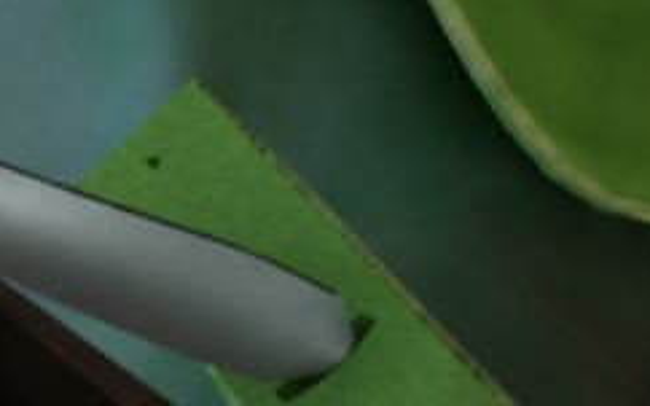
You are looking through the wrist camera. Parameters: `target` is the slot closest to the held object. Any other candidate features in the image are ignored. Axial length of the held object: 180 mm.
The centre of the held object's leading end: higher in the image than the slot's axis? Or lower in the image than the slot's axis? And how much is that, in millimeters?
lower, 4.3 mm
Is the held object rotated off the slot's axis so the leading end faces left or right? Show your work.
Leading end at [337, 356]
50 mm back along its center line: [110, 255]
If it were straight, that would be at [172, 222]
The difference has a component of 68.4 px left
At about 9.14 px/mm, that's 68.4 / 9.14 = 7.5 mm
Its back end leans asin(7.5 / 50) = 9° that way, so its leading end points right
=> right
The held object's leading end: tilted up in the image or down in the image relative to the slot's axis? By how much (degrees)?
up, 2°
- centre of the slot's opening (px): [326, 359]
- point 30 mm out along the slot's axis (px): [238, 289]
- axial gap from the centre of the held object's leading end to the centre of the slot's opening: 13.5 mm
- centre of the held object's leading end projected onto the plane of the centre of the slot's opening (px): [373, 385]
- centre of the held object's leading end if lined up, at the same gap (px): [289, 329]
